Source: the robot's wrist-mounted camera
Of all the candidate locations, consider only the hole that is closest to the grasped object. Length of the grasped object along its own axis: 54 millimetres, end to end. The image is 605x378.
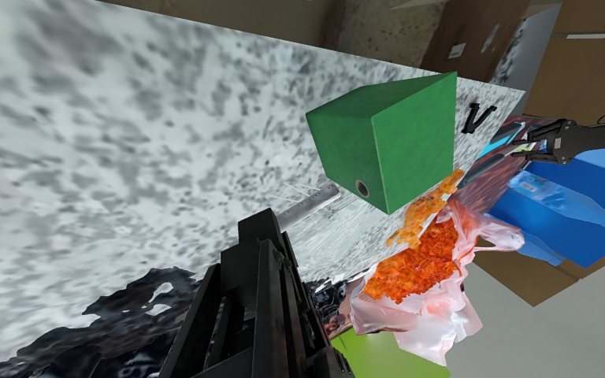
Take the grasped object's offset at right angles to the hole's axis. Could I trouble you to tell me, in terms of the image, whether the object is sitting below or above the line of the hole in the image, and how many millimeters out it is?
Above, 6.5 mm
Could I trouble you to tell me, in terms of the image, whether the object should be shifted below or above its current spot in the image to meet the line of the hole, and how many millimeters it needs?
Below, 6.5 mm
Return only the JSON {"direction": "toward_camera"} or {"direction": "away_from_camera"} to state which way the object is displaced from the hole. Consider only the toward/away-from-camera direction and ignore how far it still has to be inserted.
{"direction": "toward_camera"}
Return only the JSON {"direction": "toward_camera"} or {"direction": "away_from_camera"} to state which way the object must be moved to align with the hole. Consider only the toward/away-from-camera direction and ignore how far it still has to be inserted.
{"direction": "away_from_camera"}
